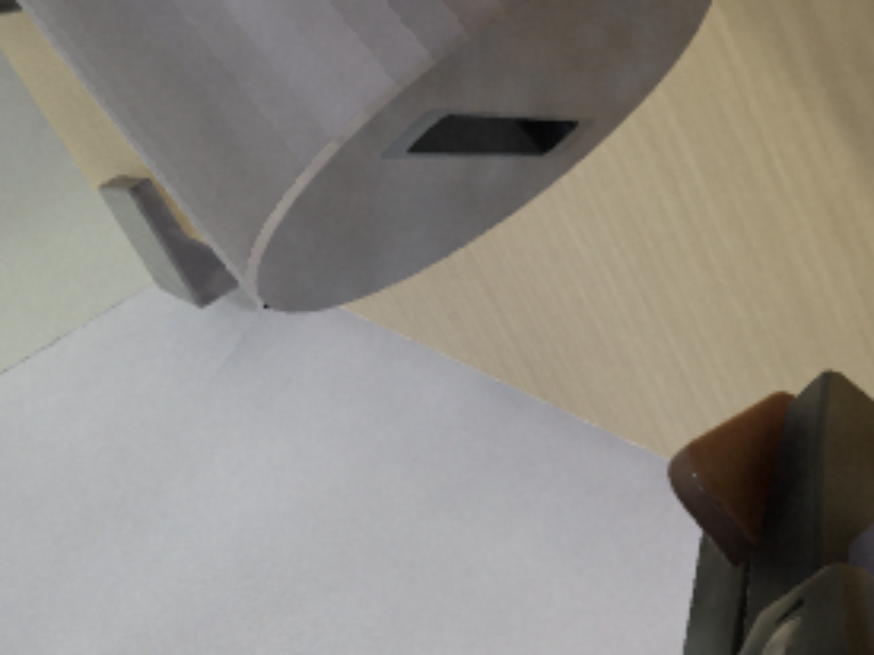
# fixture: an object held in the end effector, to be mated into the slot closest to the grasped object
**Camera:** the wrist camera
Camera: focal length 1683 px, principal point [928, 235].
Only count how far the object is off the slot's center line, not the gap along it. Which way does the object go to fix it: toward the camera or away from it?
Away from the camera, 5 mm.
